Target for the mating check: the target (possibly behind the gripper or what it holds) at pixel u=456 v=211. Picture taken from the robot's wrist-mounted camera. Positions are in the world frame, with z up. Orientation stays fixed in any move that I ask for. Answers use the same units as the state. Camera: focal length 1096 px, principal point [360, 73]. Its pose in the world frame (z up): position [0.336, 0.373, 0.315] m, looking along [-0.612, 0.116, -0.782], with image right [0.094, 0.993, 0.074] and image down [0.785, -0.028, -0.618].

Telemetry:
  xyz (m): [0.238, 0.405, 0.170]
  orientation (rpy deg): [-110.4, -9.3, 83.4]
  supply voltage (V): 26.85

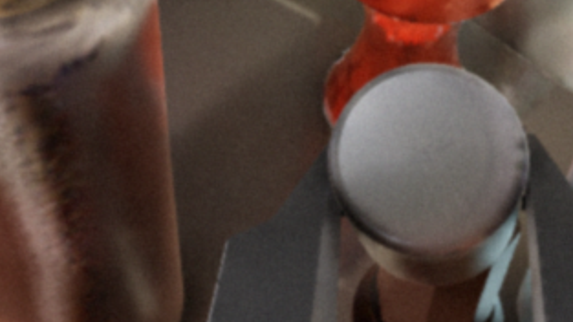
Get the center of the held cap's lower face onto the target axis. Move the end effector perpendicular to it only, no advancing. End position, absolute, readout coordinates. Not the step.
[0.236, 0.410, 0.170]
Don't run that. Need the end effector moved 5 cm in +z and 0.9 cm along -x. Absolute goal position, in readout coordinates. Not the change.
[0.229, 0.405, 0.220]
